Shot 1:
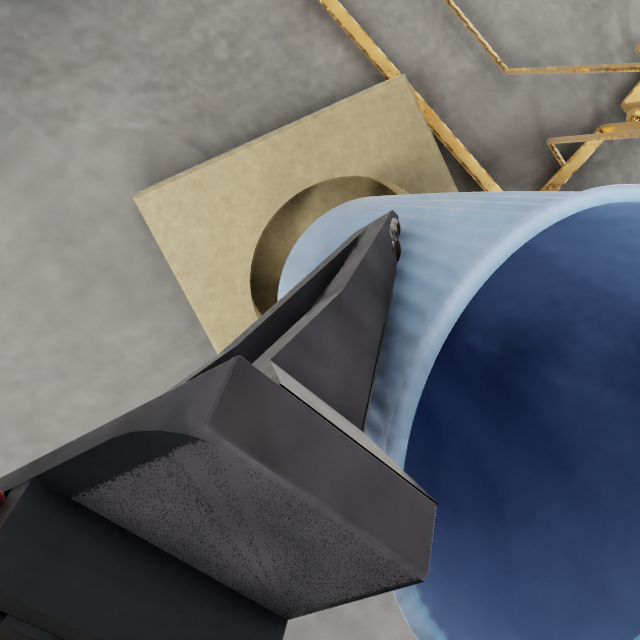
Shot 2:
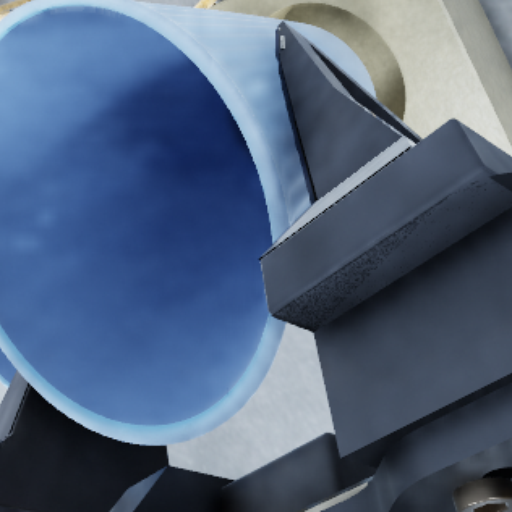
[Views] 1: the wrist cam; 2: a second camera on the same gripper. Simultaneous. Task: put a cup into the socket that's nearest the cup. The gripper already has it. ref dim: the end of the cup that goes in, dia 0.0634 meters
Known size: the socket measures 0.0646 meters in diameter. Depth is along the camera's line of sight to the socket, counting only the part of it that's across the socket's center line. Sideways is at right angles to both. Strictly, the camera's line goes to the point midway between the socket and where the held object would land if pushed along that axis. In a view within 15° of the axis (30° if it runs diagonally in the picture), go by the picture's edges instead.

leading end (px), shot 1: (370,289)
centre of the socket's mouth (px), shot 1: (353,273)
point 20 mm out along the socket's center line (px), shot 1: (365,285)
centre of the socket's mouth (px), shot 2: (318,85)
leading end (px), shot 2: (296,103)
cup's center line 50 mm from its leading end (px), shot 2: (227,138)
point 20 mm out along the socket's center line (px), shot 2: (295,104)
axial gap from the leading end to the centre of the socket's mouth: 21 mm
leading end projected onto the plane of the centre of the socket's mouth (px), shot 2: (321,83)
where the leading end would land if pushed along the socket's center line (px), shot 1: (356,276)
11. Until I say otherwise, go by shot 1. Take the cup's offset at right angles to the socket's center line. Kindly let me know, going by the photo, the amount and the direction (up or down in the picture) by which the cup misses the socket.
Down, 1 mm
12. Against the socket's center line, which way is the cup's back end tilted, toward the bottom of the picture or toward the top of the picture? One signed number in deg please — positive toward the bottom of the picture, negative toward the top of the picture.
3.0
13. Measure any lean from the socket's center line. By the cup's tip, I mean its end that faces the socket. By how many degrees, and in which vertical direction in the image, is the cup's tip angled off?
3.0° up
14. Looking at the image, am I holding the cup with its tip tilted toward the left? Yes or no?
Yes
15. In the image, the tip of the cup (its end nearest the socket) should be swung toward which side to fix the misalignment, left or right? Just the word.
right
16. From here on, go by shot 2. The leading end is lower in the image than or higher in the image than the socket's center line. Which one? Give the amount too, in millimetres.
0 mm
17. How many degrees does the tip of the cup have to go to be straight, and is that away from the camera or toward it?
9.4°, toward the camera
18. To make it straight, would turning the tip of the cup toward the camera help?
Yes
